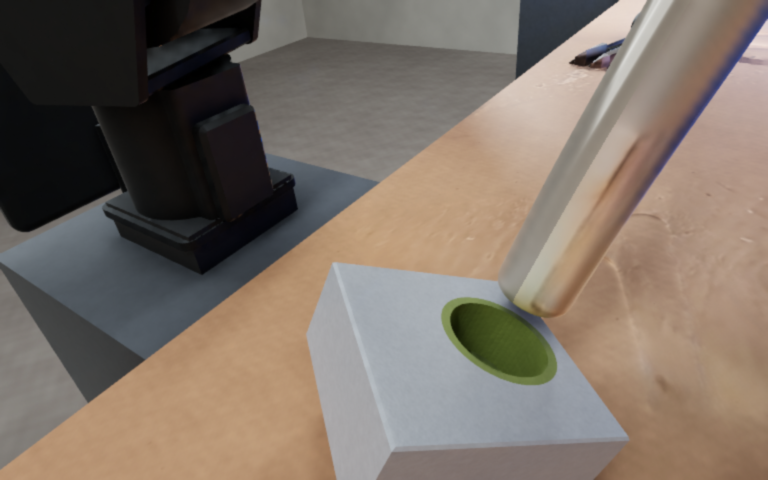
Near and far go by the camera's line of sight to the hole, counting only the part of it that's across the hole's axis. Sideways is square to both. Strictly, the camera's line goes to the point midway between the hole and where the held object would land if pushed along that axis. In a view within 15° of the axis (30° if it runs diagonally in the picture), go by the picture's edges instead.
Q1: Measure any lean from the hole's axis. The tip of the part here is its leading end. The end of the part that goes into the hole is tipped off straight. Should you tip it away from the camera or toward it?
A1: toward
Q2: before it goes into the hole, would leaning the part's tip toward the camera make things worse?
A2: no
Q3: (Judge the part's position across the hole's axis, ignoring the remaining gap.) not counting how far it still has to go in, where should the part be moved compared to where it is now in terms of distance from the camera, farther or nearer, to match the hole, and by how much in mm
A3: nearer, 13.5 mm
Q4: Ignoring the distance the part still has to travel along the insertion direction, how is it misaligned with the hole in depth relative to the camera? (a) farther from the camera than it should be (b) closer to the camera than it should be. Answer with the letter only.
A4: a
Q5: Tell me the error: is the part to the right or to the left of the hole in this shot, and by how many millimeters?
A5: To the right, 0.8 millimeters
